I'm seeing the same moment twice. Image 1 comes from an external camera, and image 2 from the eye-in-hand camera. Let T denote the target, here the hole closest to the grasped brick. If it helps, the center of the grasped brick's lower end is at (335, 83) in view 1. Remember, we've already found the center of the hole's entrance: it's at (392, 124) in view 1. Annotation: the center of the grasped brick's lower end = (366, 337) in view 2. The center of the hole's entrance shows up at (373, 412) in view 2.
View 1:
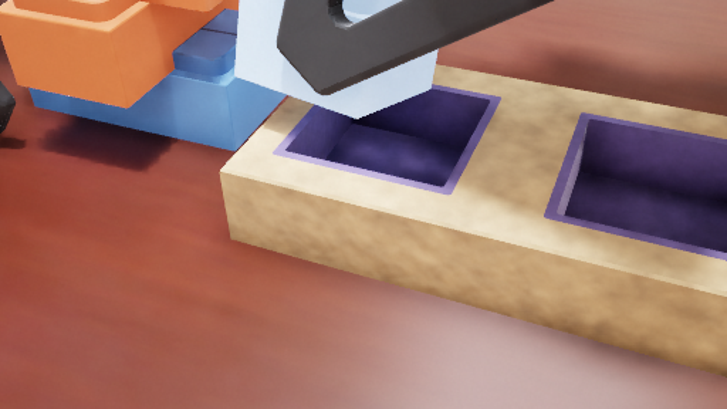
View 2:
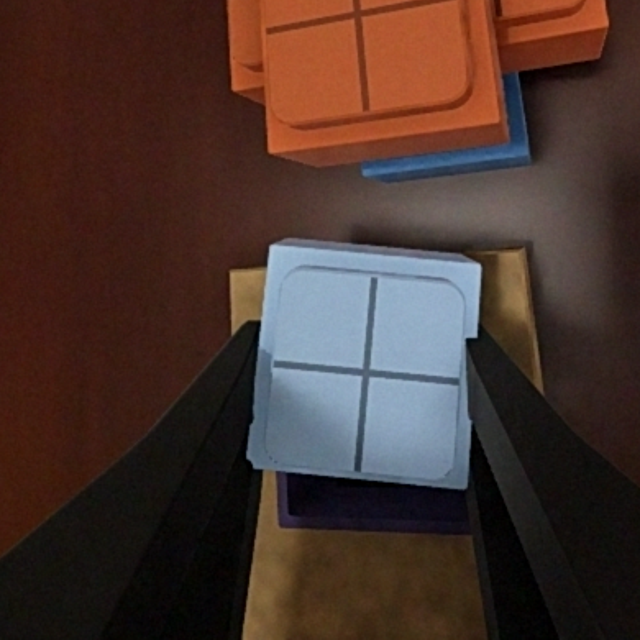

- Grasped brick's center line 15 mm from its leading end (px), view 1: (344, 15)
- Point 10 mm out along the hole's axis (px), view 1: (392, 84)
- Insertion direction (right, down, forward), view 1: [0.02, 0.78, 0.63]
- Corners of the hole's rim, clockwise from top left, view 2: (278, 317), (459, 307), (481, 522), (288, 515)
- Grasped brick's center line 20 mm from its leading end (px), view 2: (365, 365)
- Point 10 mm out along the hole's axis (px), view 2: (357, 428)
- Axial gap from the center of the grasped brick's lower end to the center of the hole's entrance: 6 mm
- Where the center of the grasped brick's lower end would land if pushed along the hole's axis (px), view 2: (375, 331)
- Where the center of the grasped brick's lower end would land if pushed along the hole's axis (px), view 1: (337, 108)

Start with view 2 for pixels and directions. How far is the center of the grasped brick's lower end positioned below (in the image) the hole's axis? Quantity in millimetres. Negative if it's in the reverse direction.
-14

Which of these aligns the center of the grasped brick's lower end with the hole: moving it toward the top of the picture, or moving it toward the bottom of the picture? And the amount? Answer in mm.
Down, 14 mm

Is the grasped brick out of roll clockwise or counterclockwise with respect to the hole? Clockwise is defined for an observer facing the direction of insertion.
Clockwise

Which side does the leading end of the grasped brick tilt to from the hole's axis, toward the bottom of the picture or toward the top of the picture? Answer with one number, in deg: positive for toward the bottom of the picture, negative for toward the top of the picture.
-2

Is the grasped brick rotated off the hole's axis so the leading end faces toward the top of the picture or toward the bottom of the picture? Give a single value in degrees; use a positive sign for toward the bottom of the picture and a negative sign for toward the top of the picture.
-2

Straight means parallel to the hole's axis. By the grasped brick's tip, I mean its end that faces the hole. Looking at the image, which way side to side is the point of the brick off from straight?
Left

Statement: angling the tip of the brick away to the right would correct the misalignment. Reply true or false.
true

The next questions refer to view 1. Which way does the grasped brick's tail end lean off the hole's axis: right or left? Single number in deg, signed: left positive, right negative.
-9

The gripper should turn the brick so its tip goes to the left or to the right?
So the tip goes to the right.
